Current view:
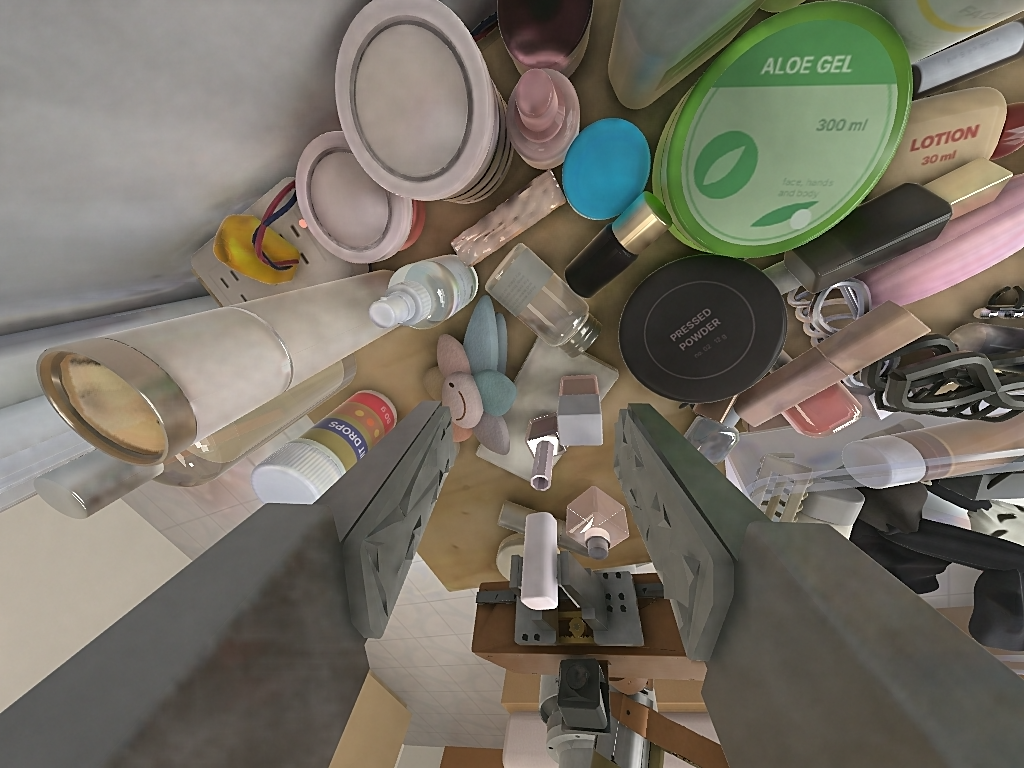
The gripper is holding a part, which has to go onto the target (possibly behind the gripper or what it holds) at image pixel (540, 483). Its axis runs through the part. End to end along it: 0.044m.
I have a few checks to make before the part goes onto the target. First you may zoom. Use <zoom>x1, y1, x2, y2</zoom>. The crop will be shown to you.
<zoom>490, 450, 680, 640</zoom>
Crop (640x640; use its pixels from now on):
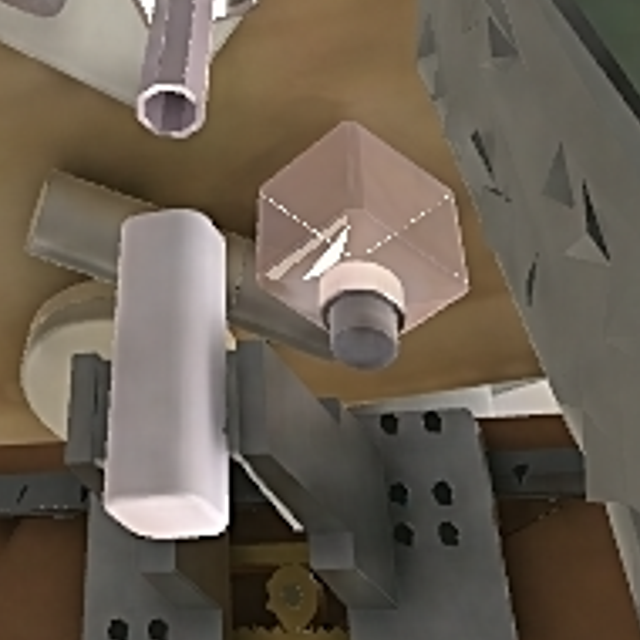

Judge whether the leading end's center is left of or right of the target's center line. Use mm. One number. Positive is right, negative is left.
4

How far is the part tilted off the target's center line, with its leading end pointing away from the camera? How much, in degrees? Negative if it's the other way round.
-13

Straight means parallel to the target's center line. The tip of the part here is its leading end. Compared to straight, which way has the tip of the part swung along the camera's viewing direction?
Toward the camera

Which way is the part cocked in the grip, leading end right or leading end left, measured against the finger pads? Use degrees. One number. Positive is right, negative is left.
0
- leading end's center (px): (173, 234)
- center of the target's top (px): (170, 111)
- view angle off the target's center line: 43°
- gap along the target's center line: 31 mm
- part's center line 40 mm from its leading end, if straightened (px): (147, 458)
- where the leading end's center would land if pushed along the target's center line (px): (188, 109)
